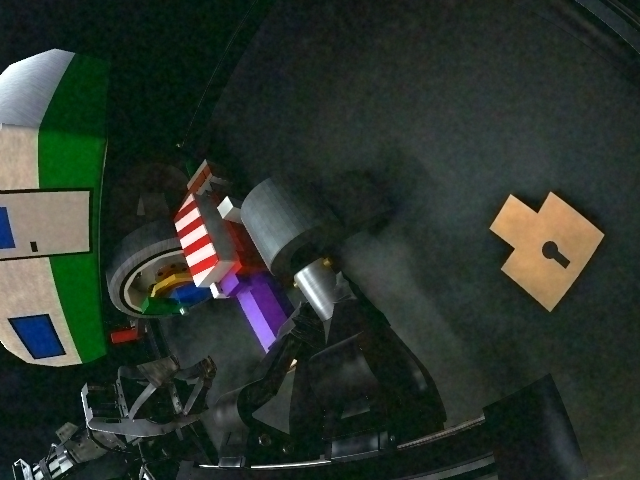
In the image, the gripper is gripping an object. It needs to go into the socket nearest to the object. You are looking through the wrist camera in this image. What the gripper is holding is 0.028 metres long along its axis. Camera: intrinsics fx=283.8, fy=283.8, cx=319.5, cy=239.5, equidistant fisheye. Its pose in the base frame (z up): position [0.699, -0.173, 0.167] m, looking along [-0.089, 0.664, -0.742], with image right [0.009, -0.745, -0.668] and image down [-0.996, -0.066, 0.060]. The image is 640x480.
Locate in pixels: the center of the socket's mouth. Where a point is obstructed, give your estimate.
(308, 251)
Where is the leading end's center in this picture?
(308, 267)
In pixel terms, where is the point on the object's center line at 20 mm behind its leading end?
(329, 298)
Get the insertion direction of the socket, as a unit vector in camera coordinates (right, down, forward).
[-0.52, -0.75, 0.41]
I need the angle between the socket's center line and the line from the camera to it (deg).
66°
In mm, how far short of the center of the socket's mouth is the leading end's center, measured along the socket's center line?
8.2 mm
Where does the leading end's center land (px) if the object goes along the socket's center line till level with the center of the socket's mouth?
(300, 255)
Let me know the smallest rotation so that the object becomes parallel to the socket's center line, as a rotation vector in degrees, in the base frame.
[-8, 8, 10]
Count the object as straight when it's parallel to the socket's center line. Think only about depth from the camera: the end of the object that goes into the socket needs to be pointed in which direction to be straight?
Away from the camera
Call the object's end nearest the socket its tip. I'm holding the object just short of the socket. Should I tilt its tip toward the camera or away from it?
Away from the camera.
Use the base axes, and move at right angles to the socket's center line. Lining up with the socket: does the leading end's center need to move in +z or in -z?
-z
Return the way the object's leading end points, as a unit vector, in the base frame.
[0.80, 0.57, 0.20]
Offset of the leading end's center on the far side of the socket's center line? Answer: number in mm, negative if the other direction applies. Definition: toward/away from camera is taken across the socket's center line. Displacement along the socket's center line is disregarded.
-2.2
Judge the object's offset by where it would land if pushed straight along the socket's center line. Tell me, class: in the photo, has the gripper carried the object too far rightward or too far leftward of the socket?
It has carried it too far leftward.
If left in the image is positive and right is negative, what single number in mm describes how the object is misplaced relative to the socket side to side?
+4.6 mm
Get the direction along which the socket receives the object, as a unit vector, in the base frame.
[0.70, 0.71, 0.00]
